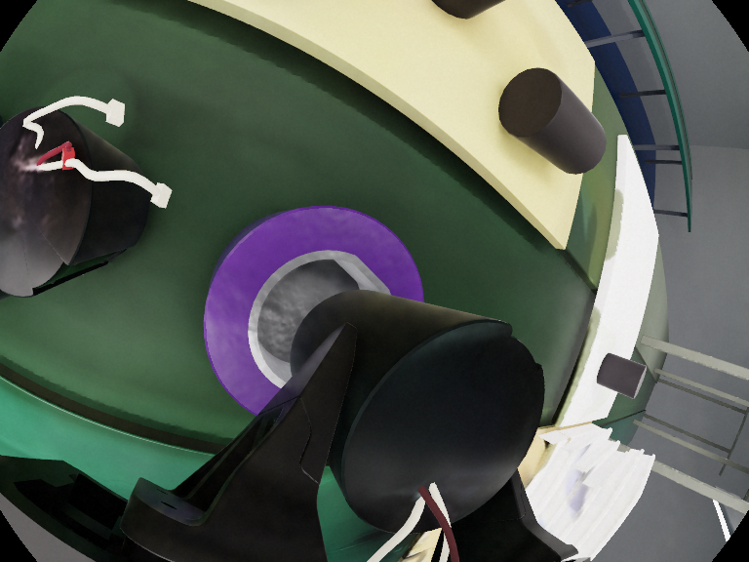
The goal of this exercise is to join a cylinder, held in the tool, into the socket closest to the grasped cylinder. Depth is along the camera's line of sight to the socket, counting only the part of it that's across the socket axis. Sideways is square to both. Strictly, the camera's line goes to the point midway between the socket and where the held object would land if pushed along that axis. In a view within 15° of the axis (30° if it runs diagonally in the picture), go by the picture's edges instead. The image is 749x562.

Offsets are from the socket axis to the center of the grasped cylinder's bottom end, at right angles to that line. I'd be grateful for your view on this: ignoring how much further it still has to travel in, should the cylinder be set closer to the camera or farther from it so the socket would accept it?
closer

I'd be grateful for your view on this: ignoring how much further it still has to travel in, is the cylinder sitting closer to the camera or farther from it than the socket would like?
farther

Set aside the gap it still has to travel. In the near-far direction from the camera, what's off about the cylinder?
It's too far from the camera.

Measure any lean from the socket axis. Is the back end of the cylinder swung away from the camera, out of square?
No

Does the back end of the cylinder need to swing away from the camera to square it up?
Yes

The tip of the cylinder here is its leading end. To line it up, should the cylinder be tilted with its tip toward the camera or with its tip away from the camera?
Tilt it 10° with its tip toward the camera.
